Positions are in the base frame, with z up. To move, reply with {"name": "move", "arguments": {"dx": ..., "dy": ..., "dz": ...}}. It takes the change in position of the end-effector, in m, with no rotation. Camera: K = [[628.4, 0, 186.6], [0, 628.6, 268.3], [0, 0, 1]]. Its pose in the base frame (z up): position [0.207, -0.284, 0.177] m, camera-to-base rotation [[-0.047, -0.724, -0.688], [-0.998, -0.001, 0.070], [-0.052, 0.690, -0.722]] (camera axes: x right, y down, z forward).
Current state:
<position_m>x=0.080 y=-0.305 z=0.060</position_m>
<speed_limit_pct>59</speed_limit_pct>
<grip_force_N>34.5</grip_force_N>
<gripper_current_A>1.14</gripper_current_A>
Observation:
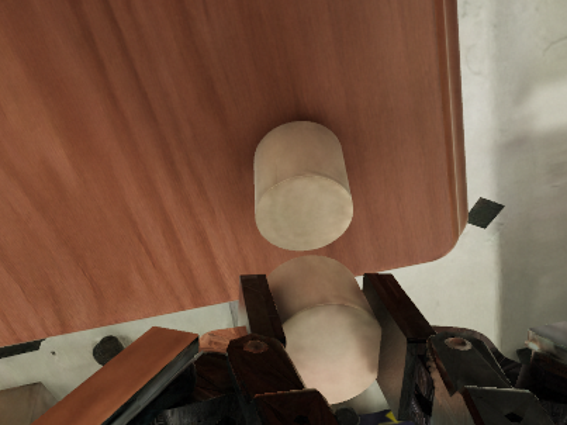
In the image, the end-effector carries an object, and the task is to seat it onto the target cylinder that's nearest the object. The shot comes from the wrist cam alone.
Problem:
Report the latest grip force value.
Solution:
34.5 N
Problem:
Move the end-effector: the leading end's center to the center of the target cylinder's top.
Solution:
{"name": "move", "arguments": {"dx": 0.012, "dy": 0.000, "dz": -0.023}}
